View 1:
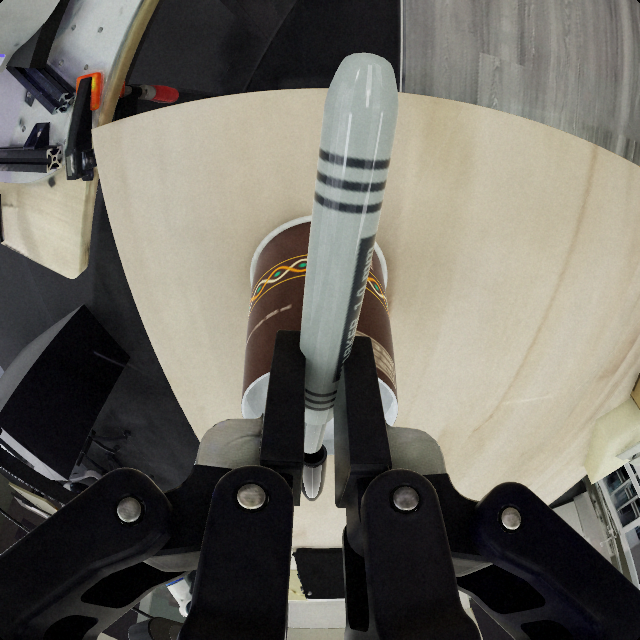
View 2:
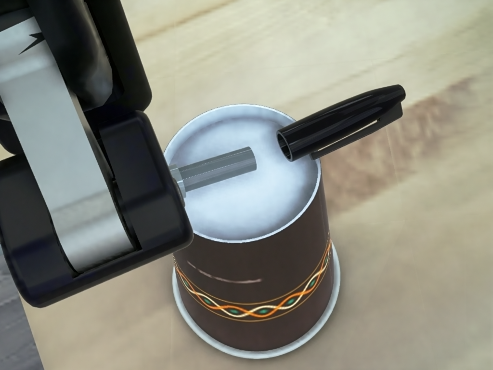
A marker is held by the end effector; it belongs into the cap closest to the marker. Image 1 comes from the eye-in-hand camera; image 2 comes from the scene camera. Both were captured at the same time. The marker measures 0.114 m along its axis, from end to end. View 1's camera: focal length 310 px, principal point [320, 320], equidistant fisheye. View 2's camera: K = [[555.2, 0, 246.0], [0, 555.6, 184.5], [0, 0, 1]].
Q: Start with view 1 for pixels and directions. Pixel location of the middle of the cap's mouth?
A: [311, 452]

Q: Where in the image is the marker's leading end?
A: [309, 442]

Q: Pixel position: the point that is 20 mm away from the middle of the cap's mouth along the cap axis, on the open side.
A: [311, 426]

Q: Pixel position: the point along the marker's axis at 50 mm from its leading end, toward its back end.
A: [323, 358]

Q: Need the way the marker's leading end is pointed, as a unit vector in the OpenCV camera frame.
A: [-0.09, 0.73, 0.68]

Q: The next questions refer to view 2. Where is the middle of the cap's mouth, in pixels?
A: [284, 146]

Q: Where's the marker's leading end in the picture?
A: [251, 158]

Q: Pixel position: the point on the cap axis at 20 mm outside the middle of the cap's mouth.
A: [235, 169]

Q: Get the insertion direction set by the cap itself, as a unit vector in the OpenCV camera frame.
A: [0.89, -0.42, 0.17]

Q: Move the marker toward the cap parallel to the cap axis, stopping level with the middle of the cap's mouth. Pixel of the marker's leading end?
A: [284, 143]

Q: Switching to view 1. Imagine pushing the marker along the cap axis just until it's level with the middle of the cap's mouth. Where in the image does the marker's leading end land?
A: [310, 459]

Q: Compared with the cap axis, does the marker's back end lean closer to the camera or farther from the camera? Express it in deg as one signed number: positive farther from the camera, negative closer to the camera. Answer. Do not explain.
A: -7

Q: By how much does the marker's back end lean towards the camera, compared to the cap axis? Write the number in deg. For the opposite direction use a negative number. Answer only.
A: +7

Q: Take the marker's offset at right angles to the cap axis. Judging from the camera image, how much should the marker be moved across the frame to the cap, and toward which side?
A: 0.7 mm toward the right

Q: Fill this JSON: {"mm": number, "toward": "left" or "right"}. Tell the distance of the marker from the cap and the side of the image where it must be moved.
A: {"mm": 0.7, "toward": "right"}

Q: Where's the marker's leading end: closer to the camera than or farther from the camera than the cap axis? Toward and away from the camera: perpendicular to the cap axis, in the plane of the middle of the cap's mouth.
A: closer

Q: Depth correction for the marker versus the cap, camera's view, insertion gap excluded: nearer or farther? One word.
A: farther
